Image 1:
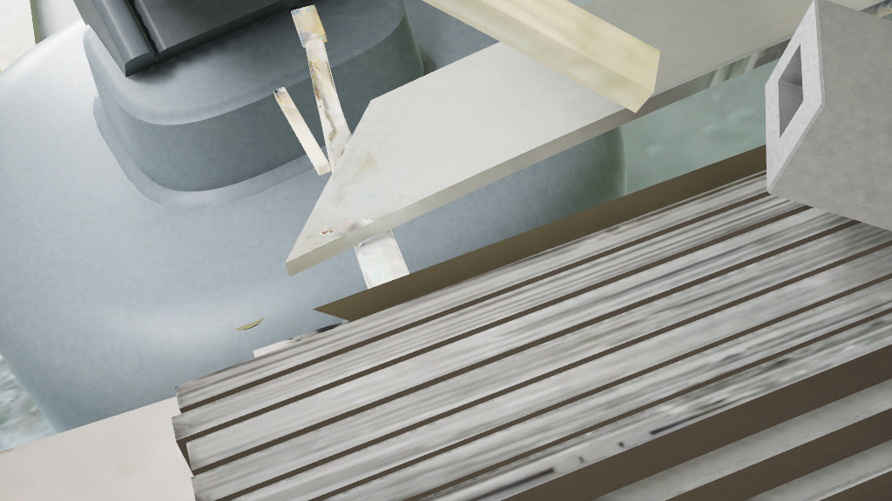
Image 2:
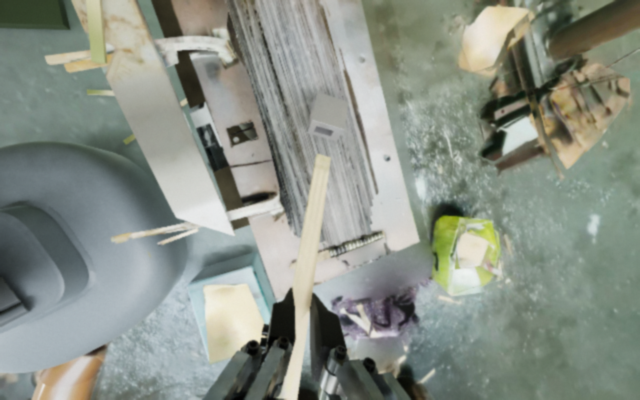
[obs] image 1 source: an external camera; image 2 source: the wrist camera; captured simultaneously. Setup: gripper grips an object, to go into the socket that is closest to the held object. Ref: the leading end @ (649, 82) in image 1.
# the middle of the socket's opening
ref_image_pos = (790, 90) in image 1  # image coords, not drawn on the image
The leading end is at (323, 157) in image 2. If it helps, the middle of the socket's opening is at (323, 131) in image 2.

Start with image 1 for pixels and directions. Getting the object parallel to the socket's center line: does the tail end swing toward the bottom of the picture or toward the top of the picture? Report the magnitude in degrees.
down, 11°
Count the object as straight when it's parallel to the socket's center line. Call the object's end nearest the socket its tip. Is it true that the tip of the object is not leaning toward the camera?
Yes
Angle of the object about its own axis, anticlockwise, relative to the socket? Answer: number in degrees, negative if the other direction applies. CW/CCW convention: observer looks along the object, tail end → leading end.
2
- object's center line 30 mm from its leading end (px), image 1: (512, 8)
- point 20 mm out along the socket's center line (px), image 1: (691, 59)
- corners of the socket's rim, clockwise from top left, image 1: (800, 42), (803, 100), (779, 139), (778, 80)
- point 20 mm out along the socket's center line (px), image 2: (320, 148)
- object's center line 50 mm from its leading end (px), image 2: (316, 199)
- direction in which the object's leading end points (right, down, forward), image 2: [0.13, -0.85, 0.51]
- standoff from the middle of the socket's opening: 26.7 mm
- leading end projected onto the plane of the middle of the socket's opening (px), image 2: (326, 134)
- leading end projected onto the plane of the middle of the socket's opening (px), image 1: (780, 122)
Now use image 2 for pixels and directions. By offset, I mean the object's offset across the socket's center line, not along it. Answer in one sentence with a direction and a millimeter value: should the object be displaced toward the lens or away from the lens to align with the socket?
It should be displaced 5.3 mm toward the lens.
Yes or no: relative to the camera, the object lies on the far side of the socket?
Yes
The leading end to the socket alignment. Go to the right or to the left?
left
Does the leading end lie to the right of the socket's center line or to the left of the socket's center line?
right
